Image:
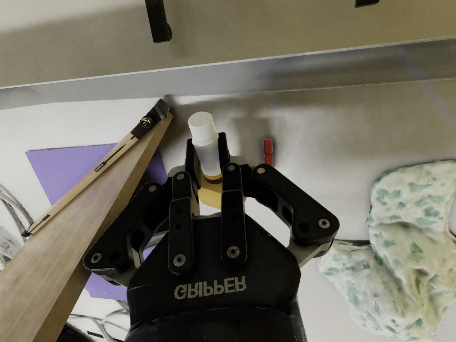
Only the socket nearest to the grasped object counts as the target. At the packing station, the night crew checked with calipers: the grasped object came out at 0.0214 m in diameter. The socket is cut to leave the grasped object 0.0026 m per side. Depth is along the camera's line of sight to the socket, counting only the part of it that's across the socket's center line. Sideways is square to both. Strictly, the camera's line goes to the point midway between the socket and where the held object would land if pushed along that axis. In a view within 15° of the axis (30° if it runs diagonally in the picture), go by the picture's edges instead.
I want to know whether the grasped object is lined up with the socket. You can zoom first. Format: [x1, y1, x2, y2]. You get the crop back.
[150, 100, 260, 210]
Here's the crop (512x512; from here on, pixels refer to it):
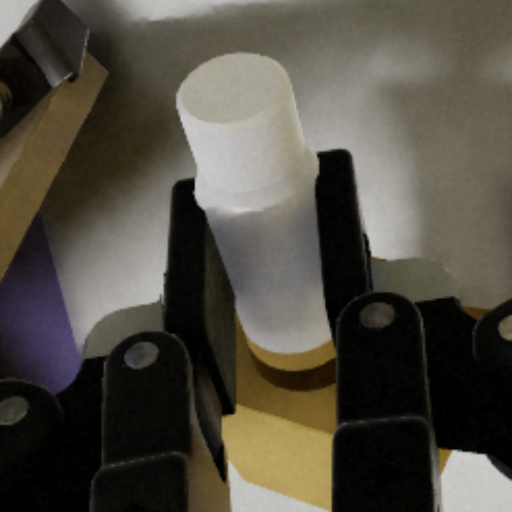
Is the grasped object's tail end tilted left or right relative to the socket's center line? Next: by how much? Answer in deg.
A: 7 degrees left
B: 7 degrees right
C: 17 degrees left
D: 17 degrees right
B
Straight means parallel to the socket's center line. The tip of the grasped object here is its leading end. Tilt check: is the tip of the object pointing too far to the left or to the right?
left
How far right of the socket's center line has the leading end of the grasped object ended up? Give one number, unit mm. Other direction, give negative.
-1.7
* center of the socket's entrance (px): x=312, y=332
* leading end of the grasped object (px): x=301, y=330
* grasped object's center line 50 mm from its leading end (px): x=249, y=149
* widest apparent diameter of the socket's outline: 136 px
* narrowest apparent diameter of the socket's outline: 106 px
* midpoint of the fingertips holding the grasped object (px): x=271, y=205
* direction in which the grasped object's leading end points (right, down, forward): [0.12, 0.58, 0.80]
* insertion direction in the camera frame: [0.25, 0.55, 0.80]
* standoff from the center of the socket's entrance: 1.7 mm
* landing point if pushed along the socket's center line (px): x=304, y=335
